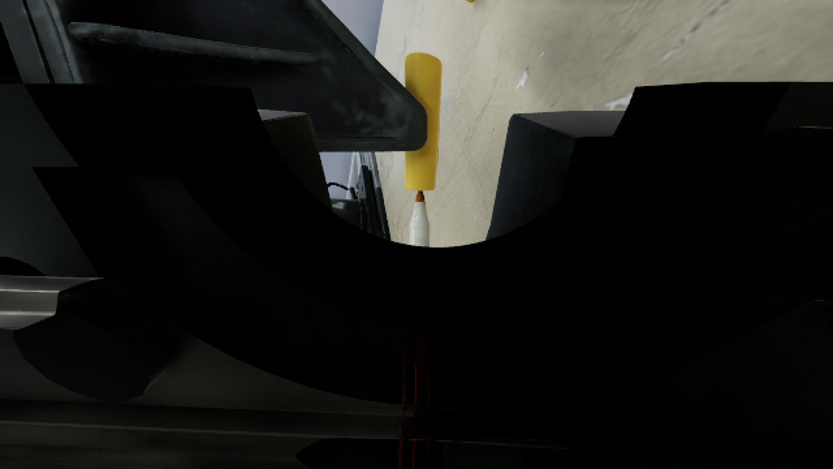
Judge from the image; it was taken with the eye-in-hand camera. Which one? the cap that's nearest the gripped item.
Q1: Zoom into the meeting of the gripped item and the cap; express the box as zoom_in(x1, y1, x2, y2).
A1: zoom_in(370, 130, 510, 270)
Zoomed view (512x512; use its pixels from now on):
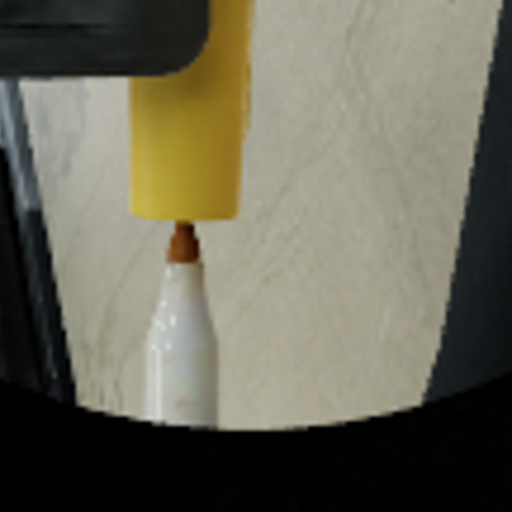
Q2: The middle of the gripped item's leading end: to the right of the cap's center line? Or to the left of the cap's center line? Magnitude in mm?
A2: 0.0 mm
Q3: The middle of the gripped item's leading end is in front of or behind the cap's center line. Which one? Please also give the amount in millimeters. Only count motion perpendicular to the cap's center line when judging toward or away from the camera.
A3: Can't tell exactly from this view: somewhere between 3.0 mm in front and 12.0 mm behind. I'd look again from closer, or from another side.
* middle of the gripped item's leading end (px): (184, 215)
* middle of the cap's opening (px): (185, 214)
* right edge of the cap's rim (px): (232, 215)
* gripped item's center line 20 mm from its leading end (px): (182, 403)
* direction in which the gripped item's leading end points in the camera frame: [0.01, -0.96, -0.28]
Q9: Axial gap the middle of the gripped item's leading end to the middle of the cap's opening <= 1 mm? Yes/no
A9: yes
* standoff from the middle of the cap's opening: 0.6 mm
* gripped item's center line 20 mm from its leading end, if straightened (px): (180, 403)
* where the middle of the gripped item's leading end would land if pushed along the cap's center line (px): (184, 209)
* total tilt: 1°
